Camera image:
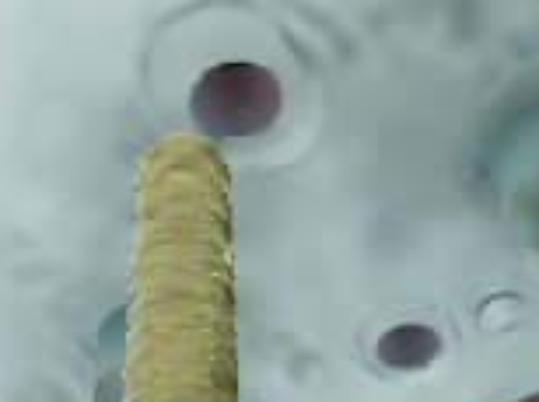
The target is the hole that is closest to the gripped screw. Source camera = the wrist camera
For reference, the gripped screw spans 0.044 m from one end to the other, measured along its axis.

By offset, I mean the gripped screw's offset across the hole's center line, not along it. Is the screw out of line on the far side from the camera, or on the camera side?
On the camera side, 0.7 mm.
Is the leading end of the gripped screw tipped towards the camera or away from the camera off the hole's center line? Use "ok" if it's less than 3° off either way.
ok
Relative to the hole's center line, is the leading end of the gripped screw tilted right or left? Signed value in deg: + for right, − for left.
1
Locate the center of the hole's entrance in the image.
[237, 101]
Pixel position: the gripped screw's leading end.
[184, 160]
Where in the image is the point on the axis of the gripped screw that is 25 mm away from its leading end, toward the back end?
[183, 374]
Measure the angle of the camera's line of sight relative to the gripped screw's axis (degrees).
36°
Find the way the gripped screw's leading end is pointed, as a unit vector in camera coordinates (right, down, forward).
[-0.03, -0.63, 0.78]
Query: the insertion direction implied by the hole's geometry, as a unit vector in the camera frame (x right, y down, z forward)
[-0.04, -0.63, 0.78]
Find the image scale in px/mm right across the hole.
11.2
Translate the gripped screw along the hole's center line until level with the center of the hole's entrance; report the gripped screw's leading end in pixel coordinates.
[183, 97]
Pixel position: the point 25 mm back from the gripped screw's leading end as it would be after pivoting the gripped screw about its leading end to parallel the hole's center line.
[188, 374]
